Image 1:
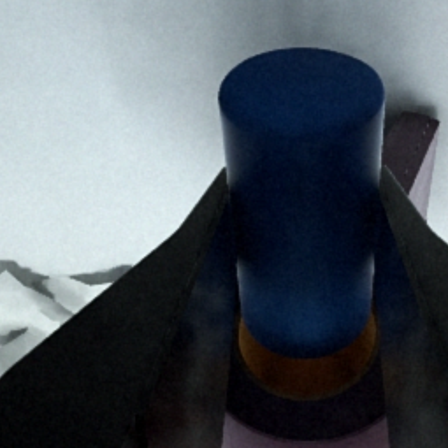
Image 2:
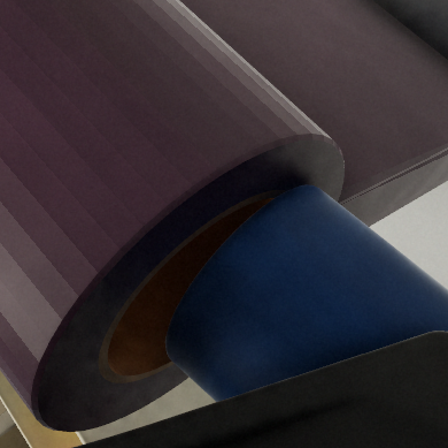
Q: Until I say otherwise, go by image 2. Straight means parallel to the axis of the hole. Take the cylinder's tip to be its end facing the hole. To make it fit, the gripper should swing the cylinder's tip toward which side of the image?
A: Right
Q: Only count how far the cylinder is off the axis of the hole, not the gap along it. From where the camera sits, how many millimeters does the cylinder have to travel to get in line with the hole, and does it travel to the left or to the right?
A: 5 mm, to the left
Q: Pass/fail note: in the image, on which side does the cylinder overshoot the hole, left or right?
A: Right
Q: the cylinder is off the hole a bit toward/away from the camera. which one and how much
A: away, 1 mm
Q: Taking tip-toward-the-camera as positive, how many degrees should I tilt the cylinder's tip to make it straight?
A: -2.3 degrees
